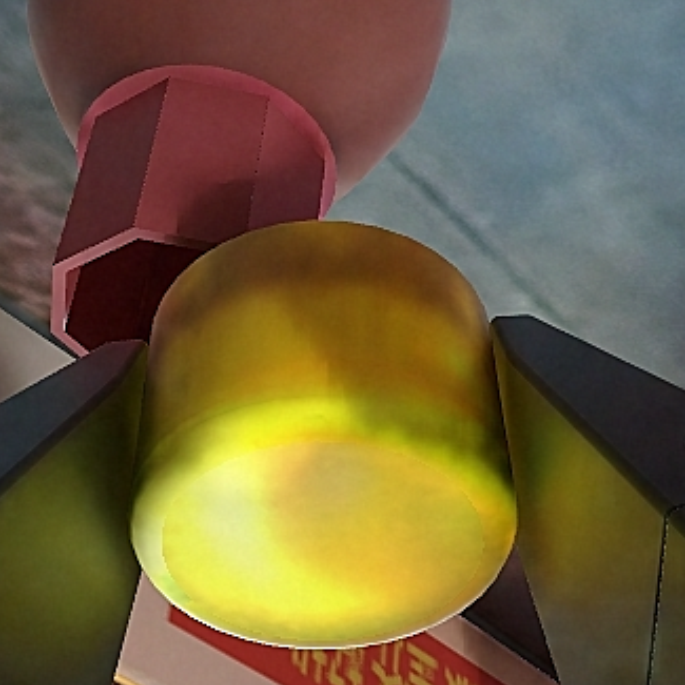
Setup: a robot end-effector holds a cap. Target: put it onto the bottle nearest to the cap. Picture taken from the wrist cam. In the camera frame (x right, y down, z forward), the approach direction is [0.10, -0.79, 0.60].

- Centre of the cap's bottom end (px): (320, 342)
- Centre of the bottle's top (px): (176, 323)
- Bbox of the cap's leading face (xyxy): [158, 211, 484, 451]
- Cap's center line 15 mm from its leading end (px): (321, 452)
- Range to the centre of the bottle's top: 13.8 cm
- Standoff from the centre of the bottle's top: 4.9 mm
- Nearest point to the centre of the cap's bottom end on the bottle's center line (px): (169, 358)
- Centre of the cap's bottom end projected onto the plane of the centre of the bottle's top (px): (324, 306)

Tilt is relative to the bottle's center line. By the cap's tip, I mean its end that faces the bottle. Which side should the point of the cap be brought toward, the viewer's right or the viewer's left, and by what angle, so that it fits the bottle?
The viewer's right, 4°

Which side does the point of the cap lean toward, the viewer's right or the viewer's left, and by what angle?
The viewer's left, 4°

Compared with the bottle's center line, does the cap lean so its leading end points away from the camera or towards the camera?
Away

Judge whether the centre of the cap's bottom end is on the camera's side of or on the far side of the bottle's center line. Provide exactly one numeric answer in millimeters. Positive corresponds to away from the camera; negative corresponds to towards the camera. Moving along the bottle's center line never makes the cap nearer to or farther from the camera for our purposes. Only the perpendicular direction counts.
-6.4

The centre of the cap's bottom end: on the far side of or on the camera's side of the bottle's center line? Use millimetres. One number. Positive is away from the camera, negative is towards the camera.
-6.4
